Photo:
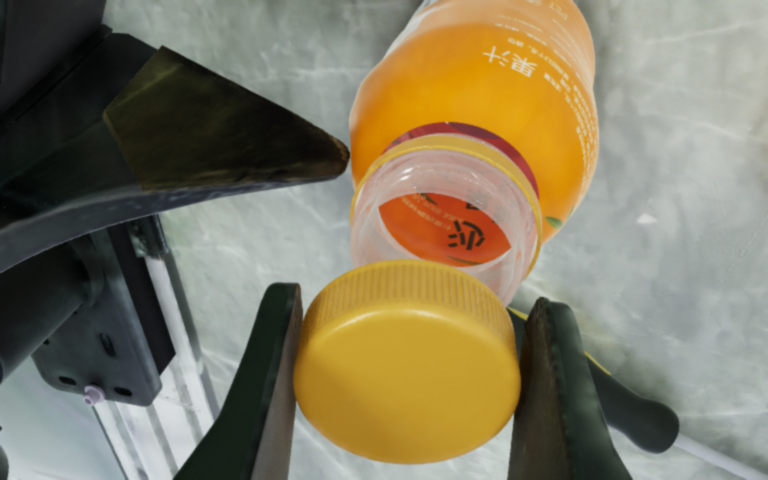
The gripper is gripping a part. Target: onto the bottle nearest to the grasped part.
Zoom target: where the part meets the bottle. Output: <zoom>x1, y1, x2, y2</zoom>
<zoom>260, 80, 610, 430</zoom>
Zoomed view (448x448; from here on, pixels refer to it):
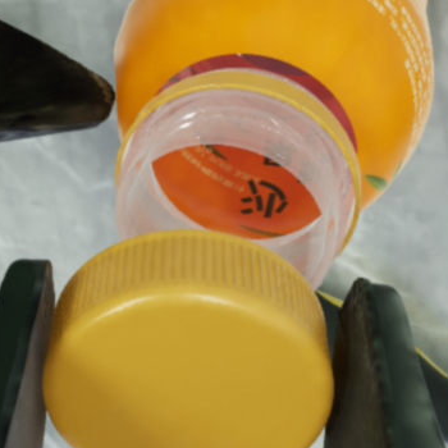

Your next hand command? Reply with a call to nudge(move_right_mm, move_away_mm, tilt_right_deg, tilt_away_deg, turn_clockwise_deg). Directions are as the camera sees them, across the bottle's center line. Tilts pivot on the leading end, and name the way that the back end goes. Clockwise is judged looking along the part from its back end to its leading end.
nudge(0.1, -10.8, -11, 4, 0)

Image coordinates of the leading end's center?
(188, 339)

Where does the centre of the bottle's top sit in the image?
(221, 233)

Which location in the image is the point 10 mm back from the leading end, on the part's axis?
(187, 389)

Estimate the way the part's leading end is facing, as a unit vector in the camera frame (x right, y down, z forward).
[0.04, -0.56, 0.83]

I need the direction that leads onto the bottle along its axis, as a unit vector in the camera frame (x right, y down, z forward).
[0.25, -0.56, 0.79]

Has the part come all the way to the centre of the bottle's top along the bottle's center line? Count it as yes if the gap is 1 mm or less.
no

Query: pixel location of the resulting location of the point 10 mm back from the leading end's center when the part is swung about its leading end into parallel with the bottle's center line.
(172, 389)

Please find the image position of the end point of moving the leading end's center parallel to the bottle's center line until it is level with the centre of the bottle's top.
(205, 284)
